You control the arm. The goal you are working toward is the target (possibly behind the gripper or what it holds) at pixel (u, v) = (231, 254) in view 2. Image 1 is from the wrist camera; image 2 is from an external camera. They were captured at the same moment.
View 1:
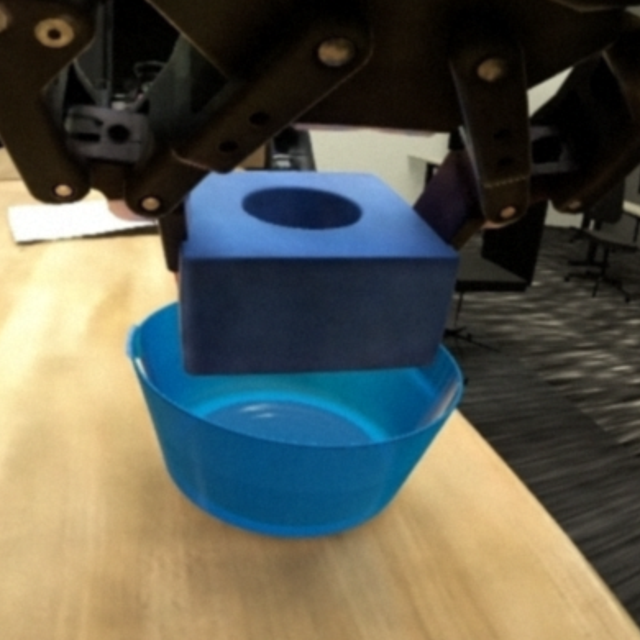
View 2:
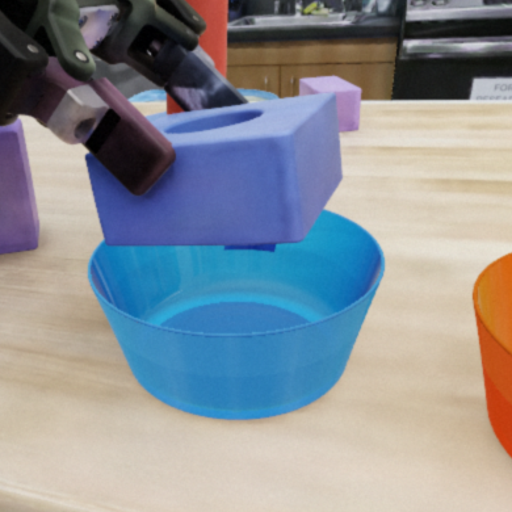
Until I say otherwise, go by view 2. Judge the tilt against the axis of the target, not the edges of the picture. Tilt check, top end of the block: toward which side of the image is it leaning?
Left
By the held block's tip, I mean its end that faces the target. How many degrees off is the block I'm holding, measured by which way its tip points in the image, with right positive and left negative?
7°
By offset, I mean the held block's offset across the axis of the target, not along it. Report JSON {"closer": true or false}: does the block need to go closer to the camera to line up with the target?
{"closer": true}
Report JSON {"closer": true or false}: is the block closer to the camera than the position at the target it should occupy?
{"closer": false}
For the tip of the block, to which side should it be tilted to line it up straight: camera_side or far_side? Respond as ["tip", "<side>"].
["tip", "far_side"]
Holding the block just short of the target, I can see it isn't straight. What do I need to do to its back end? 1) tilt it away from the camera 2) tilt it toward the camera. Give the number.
2
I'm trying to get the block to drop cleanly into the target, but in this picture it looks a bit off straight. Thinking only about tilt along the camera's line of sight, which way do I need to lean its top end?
Toward the camera
